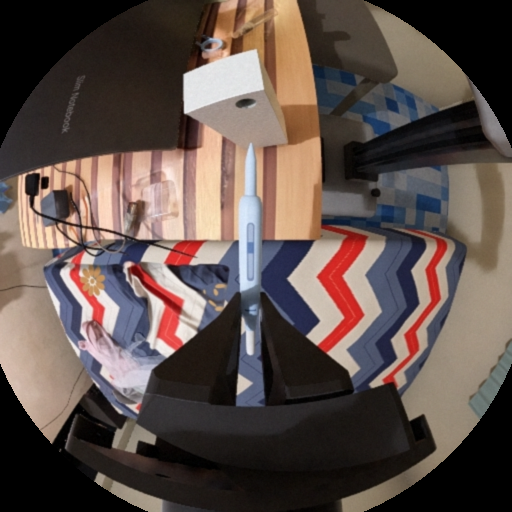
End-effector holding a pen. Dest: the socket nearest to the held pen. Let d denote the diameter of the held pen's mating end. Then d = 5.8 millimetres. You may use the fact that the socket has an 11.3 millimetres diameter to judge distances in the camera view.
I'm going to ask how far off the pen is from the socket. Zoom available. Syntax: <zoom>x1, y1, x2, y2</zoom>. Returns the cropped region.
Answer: <zoom>190, 70, 350, 230</zoom>
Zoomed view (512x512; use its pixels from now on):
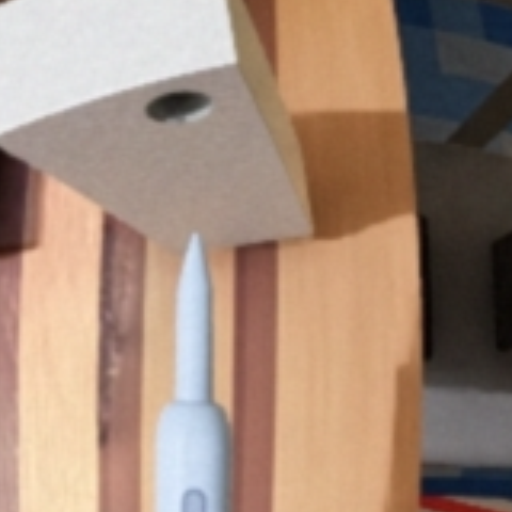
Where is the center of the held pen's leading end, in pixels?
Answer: [196, 233]
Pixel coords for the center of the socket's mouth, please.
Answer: [179, 107]
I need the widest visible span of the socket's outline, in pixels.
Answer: 70 px
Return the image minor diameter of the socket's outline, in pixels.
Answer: 31 px
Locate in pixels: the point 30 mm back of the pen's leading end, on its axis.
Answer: [194, 419]
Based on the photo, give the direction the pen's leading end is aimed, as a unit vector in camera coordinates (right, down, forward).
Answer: [0.01, -0.94, -0.34]
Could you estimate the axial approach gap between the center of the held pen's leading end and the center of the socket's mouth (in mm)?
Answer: 24 mm
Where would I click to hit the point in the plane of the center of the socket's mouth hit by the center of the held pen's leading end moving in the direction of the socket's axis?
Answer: [180, 107]
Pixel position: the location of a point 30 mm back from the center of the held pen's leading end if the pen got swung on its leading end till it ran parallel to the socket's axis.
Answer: [218, 418]
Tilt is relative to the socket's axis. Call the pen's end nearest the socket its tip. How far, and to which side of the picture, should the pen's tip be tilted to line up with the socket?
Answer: 7.2° to the left
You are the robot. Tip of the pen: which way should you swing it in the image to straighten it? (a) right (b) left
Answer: b
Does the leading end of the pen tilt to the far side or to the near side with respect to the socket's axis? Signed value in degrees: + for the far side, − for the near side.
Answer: -4.3
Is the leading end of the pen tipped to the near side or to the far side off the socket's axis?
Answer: Near side
